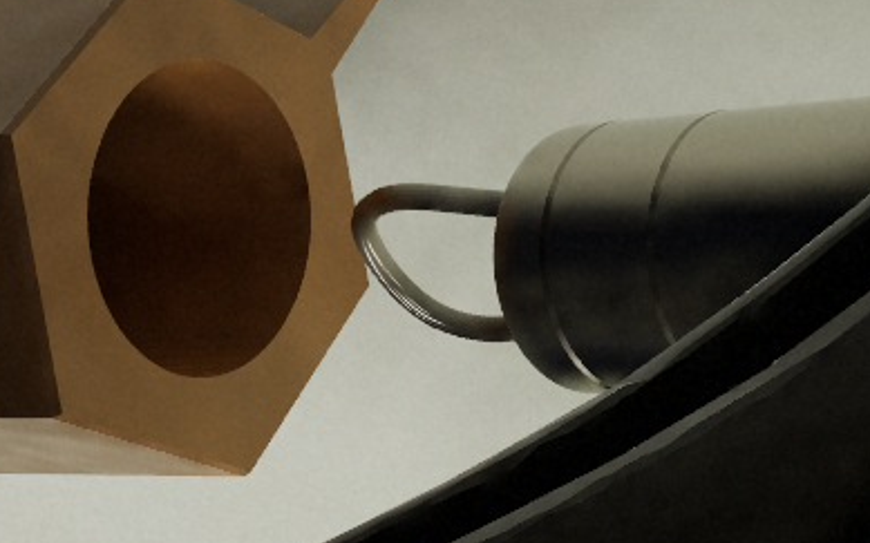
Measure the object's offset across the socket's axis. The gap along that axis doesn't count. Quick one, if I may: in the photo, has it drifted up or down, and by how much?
Down, 3.8 mm

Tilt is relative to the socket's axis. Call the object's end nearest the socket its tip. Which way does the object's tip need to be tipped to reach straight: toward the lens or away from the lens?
Toward the lens, by 7°.

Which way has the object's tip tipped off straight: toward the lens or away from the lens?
Away from the lens, by 7°.

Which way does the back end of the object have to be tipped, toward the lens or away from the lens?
Away from the lens

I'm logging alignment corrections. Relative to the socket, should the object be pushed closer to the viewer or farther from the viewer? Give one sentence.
It should be pushed closer to the viewer.
